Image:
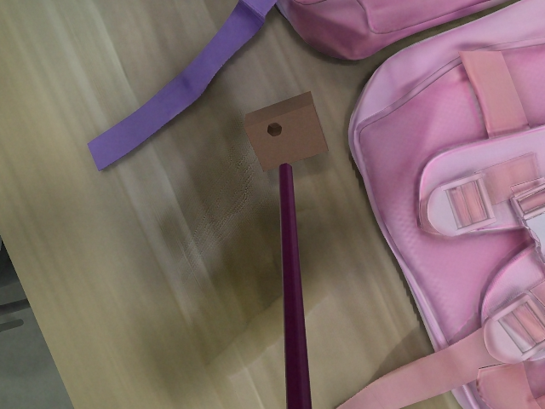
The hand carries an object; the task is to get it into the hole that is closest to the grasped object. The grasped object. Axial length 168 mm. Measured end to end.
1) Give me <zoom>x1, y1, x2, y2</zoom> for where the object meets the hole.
<zoom>230, 110, 330, 210</zoom>
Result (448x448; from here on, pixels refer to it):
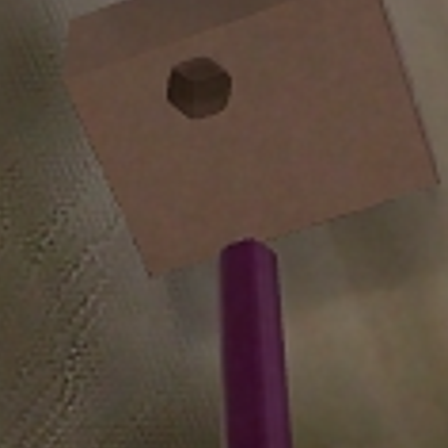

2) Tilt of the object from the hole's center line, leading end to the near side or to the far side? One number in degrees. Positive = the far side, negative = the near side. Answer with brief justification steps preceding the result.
If it were straight, the object would be seen about 31° from end-on
It's seen about 35° from end-on
Its back end leans 35 - 31 = 4° to the far side, so its leading end points to the near side
=> -4

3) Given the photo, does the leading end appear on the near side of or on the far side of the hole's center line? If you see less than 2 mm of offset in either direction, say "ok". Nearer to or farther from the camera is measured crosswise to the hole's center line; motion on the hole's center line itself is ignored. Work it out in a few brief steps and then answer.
Leading end at x=246, y=262, hole at x=199, y=88
Gap along the axis ≈ 45.4 mm
Pushed straight in, it lands at x=238, y=107
Its miss has a component of 20.5 px to the far side
Scale that way ≈ 6.13 px/mm
Offset = 20.5 / 6.13 = 3.3 mm
=> Far side

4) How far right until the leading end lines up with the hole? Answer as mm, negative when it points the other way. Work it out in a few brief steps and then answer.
Leading end at x=246, y=262, hole at x=199, y=88
Gap along the axis ≈ 45.4 mm
Pushed straight in, it lands at x=238, y=107
Its miss has a component of 39.0 px right
Scale that way ≈ 6.6 px/mm
Offset = 39.0 / 6.6 = 5.9 mm
=> -5.9

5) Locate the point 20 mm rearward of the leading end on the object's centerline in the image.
x=252, y=358

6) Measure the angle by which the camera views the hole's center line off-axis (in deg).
25°

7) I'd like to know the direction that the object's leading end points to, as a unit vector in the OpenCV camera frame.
[-0.01, -0.65, 0.76]

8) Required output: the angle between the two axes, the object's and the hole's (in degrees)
4°
